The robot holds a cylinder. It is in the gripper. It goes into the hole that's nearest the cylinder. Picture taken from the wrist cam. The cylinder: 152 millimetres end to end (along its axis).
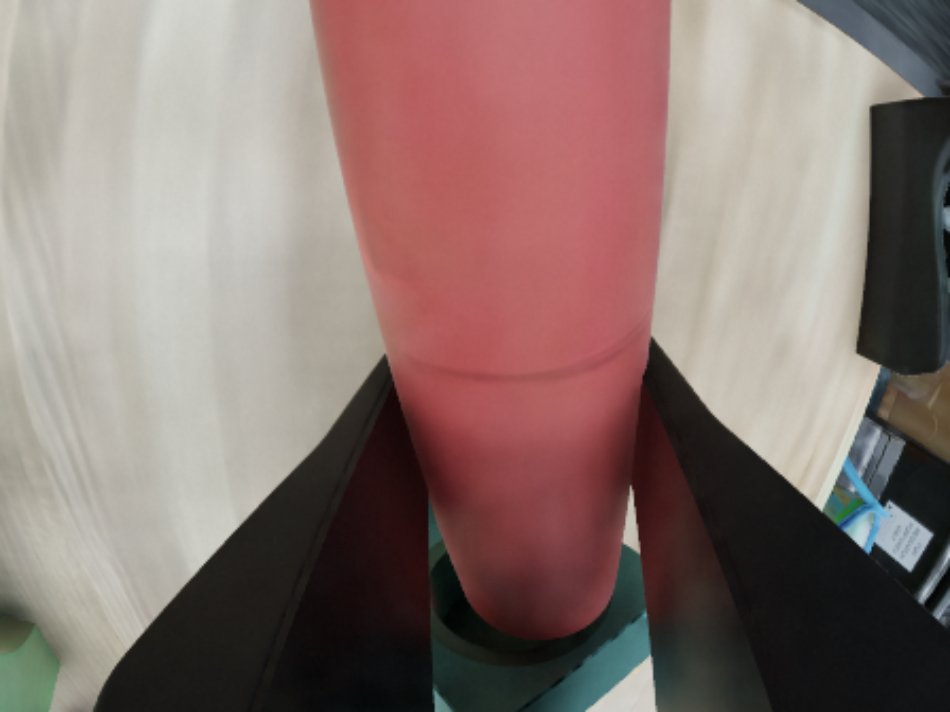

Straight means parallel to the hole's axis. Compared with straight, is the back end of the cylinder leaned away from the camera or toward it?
Toward the camera
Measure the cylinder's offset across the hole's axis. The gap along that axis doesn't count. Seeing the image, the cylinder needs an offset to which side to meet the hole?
The left
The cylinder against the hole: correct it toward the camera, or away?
away
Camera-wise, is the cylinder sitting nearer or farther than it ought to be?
nearer
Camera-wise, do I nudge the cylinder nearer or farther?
farther
